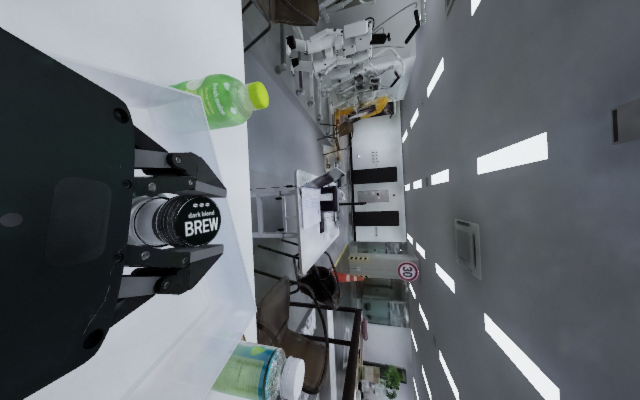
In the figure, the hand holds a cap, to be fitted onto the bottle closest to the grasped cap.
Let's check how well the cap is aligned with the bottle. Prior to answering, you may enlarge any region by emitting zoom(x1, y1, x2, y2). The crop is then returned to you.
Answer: zoom(130, 160, 240, 270)
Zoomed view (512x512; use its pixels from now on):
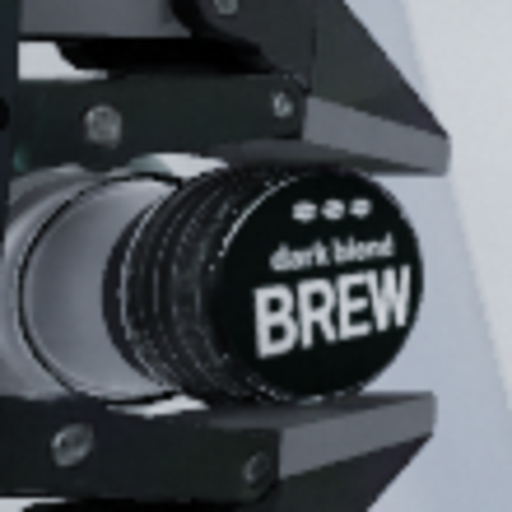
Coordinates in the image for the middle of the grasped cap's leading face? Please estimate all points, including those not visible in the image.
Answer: (248, 283)
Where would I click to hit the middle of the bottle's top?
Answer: (213, 286)
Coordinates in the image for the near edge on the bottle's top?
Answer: (100, 289)
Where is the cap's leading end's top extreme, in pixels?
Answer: (254, 164)
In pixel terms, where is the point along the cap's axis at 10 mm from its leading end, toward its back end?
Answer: (295, 282)
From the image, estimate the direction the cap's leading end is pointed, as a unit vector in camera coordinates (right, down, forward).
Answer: [-0.95, 0.04, 0.31]
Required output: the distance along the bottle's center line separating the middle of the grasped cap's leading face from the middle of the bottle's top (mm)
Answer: 9.8
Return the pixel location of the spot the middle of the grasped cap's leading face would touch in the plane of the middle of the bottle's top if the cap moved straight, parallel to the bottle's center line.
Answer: (200, 284)
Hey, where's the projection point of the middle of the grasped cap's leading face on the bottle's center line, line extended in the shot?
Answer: (260, 285)
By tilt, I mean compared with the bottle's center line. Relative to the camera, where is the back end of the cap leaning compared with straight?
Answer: Toward the camera
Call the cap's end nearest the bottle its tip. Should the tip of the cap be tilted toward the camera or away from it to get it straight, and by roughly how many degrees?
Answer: Toward the camera, 3.4°
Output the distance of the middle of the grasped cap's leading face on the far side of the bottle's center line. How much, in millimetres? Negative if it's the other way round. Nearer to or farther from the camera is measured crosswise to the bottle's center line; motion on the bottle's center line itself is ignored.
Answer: -2.2
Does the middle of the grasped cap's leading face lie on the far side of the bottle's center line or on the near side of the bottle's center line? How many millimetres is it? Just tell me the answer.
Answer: 2.2 mm to the near side
